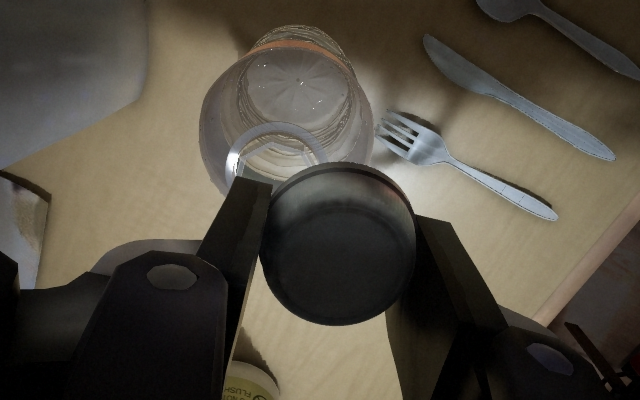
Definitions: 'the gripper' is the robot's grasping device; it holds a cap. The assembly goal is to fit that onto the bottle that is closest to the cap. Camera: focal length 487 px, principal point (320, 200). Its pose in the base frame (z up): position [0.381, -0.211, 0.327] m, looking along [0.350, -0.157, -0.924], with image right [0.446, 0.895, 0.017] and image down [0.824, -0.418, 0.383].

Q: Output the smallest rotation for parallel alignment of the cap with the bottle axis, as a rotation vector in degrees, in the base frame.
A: [-1, -1, 0]
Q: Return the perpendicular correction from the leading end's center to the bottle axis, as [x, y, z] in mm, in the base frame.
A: [-0.6, -16.3, 0.0]
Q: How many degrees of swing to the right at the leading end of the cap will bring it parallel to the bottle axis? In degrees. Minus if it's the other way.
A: -1
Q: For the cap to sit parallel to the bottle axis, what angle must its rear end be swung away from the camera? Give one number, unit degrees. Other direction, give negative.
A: -1
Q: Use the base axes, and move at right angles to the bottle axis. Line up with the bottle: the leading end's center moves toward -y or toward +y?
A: -y
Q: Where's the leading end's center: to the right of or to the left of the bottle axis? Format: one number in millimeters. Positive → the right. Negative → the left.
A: +14.4
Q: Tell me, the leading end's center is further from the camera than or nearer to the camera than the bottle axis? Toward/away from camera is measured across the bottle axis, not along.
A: nearer
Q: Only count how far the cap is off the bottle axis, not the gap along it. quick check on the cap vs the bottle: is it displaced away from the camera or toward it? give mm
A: toward the camera, 7.7 mm
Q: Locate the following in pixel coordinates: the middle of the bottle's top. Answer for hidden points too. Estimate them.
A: (276, 183)
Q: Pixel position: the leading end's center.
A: (337, 235)
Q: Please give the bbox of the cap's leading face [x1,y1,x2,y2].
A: [259, 161, 415, 300]
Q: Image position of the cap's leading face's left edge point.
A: (257, 231)
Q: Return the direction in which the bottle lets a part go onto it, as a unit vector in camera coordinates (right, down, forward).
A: [-0.02, -0.38, 0.92]
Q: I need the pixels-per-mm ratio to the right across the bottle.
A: 3.6
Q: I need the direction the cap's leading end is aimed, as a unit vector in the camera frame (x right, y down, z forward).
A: [0.00, -0.40, 0.91]
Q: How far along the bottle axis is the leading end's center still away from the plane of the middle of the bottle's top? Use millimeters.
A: 46.0 mm
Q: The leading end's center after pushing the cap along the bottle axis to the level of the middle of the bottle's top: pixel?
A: (328, 160)
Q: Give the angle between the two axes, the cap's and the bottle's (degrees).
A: 2°
